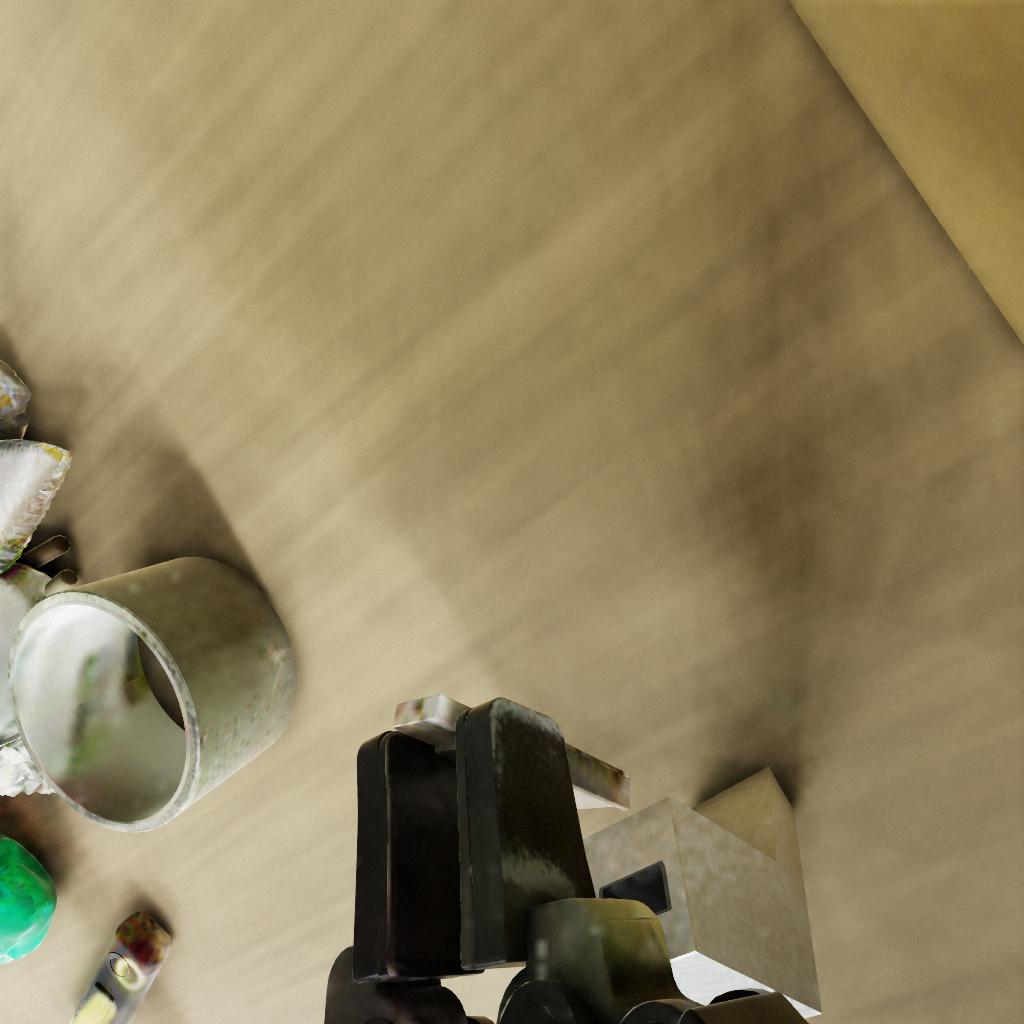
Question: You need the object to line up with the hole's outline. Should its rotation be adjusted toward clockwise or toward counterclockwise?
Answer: It should be adjusted toward counterclockwise.
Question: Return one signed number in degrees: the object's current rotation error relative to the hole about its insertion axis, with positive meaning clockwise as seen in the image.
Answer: 16
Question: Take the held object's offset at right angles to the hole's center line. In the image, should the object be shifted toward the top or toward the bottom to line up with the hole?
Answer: Toward the bottom
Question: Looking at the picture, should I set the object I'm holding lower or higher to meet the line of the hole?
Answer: lower
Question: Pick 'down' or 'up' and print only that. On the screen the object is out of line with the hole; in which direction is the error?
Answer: up
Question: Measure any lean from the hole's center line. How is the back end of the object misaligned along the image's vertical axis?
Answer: Tilted down
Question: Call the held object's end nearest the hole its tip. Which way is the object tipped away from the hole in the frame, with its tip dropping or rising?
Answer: rising
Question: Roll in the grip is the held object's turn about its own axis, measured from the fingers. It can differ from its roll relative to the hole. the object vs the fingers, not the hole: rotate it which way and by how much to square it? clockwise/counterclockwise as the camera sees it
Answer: counterclockwise, 15°
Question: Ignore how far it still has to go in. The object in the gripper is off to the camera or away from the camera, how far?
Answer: Away from the camera, 8 mm.
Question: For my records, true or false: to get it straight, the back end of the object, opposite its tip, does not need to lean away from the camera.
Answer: False
